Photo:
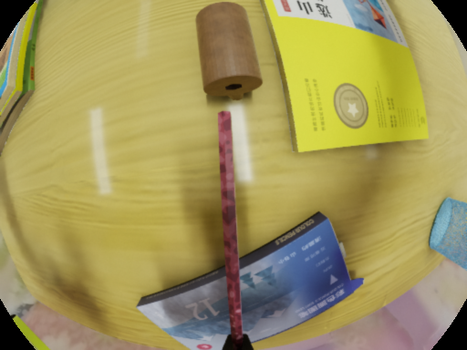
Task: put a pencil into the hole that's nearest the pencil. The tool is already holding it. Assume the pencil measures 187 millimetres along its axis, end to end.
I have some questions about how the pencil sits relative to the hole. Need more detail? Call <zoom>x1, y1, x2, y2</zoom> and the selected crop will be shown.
<zoom>160, 70, 290, 200</zoom>
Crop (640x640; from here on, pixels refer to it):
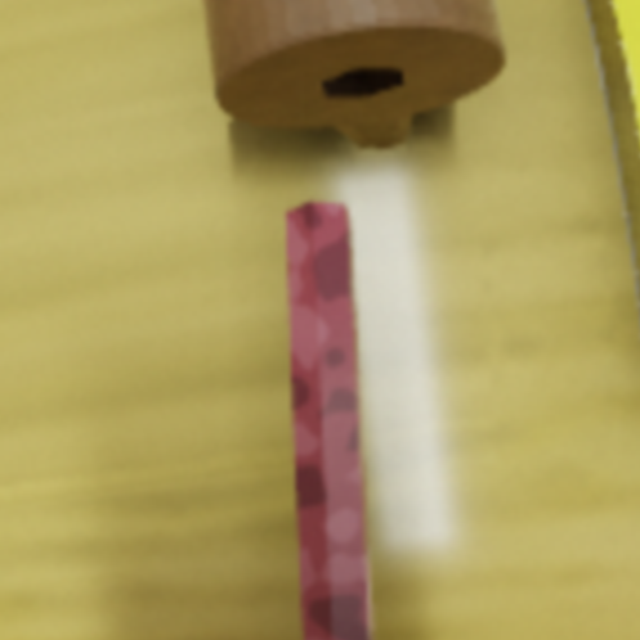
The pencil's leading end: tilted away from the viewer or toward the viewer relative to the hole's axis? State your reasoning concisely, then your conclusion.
If it were straight, the pencil would be seen about 79° from end-on
It's seen about 65° from end-on
Its back end leans 79 - 65 = 14° toward the viewer, so its leading end points away from the viewer
Answer: away
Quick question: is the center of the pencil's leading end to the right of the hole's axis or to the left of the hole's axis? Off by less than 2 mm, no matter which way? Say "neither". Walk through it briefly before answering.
Leading end at (318,215), hole at (362,83)
Gap along the axis ≈ 13.8 mm
Pushed straight in, it lands at (300,91)
Its miss has a component of 61.8 px to the left
Scale that way ≈ 9.54 px/mm
Offset = 61.8 / 9.54 = 6.5 mm
Answer: left
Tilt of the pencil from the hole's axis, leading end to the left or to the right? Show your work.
Leading end at (318,215)
30 mm back along its center line: (332,506)
If it were straight, that would be at (361,503)
The difference has a component of 24.9 px to the left
At about 10.03 px/mm, that's 24.9 / 10.03 = 2.5 mm
Its back end leans asin(2.5 / 30) = 5° that way, so its leading end points to the right
Answer: right
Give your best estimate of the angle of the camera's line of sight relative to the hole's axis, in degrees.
71 deg
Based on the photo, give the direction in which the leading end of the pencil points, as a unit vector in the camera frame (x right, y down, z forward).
[-0.05, -0.99, 0.09]
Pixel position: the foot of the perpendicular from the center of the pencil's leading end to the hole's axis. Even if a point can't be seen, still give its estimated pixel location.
(381,206)
